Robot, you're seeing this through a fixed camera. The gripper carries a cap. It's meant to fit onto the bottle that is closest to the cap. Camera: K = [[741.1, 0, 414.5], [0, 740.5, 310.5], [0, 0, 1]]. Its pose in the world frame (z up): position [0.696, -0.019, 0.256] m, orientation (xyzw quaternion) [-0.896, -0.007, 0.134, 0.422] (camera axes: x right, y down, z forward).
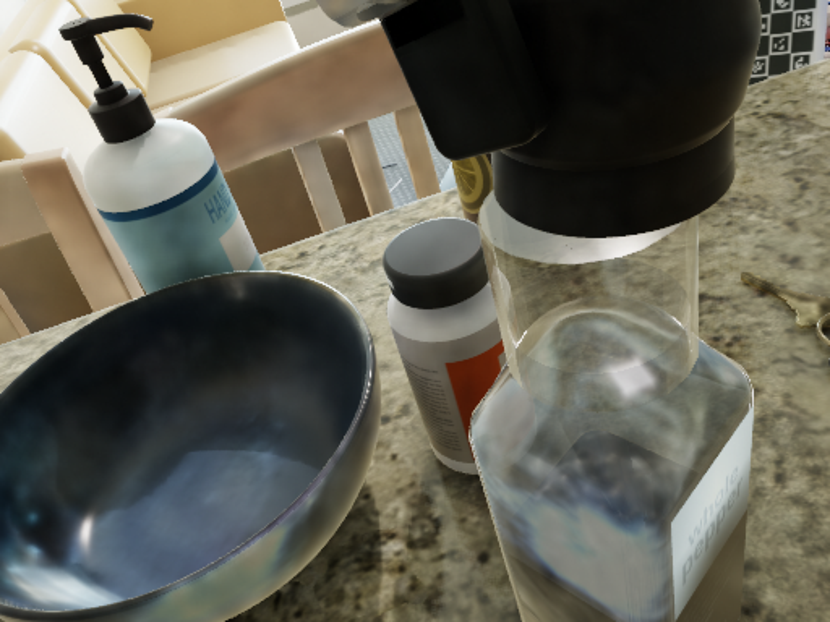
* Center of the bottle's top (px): (582, 200)
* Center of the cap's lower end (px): (609, 173)
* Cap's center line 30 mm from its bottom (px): (602, 26)
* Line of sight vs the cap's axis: 60.7°
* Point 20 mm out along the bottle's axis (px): (572, 109)
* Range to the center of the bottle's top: 15.6 cm
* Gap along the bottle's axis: 2.3 mm
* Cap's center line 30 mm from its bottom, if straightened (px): (596, 28)
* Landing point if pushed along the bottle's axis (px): (610, 183)

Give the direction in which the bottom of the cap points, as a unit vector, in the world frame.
[-0.03, -0.01, -1.00]

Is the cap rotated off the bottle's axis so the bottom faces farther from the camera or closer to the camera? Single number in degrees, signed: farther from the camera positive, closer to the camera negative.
-0.8

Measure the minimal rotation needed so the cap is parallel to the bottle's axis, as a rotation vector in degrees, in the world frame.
[1, -2, 0]

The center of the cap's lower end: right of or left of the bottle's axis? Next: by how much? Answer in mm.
Right, 5.7 mm

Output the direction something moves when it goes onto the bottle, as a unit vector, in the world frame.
[0.00, 0.00, -1.00]

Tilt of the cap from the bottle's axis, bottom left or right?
Left

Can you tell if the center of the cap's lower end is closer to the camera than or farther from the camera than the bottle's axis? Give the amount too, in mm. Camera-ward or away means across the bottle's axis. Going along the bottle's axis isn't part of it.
Farther, 5.3 mm

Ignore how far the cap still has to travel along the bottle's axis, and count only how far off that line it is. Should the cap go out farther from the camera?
No
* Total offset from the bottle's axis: 7.8 mm
